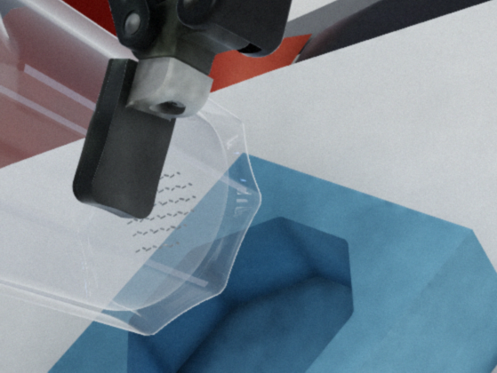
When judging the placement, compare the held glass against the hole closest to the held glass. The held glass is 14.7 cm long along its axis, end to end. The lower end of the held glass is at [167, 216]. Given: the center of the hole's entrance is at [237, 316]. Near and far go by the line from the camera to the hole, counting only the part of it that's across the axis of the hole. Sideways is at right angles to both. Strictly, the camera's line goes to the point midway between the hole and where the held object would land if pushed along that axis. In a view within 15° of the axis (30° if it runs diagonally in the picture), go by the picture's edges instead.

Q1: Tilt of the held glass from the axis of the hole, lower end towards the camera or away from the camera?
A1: Away
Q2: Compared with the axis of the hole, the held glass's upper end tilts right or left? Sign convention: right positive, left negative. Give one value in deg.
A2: -21.6
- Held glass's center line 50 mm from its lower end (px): [42, 159]
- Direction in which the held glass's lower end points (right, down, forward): [0.60, 0.34, 0.73]
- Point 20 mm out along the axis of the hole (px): [207, 273]
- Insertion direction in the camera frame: [0.41, 0.69, 0.60]
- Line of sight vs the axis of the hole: 50.0°
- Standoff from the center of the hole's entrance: 45.2 mm
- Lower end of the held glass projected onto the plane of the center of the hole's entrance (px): [237, 317]
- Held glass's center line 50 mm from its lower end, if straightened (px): [81, 93]
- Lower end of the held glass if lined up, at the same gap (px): [167, 215]
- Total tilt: 24.2°
